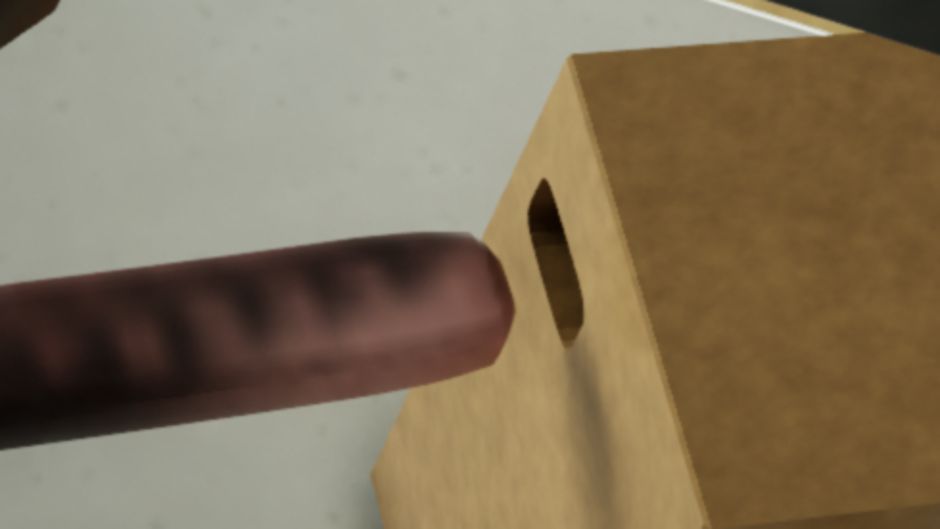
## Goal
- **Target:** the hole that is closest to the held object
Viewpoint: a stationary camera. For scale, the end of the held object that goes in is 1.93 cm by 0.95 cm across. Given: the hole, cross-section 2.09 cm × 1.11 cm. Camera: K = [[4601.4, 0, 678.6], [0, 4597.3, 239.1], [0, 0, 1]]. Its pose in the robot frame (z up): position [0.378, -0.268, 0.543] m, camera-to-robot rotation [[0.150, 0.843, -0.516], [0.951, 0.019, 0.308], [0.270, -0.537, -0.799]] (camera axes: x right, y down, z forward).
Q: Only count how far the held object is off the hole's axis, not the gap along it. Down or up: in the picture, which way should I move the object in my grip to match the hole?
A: up
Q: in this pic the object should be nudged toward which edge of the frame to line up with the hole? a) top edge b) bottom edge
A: a
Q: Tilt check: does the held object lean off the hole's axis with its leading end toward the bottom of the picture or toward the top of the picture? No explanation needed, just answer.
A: Up
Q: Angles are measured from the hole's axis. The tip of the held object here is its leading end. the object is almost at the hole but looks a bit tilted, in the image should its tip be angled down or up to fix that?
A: its tip should be angled down.
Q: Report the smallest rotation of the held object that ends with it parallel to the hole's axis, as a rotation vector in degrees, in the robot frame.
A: [-2, 0, -4]
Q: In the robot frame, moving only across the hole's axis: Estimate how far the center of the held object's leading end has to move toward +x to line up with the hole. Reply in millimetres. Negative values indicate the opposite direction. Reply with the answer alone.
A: -3.9
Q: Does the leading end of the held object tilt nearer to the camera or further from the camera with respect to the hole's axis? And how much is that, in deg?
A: 0.5° further
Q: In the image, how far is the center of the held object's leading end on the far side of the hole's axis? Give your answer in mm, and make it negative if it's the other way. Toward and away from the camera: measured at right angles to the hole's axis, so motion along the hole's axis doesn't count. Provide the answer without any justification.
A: -2.9
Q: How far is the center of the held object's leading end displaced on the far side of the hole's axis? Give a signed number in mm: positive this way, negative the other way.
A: -2.9
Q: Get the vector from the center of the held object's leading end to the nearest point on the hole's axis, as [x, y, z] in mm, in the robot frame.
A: [-3.9, -0.5, -1.1]
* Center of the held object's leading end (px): (502, 292)
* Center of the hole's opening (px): (555, 263)
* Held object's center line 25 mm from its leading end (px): (308, 326)
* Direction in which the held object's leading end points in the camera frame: [0.91, -0.16, 0.38]
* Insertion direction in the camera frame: [0.93, -0.08, 0.37]
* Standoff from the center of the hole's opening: 8.2 mm
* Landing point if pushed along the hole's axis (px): (566, 286)
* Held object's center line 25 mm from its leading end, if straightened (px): (305, 311)
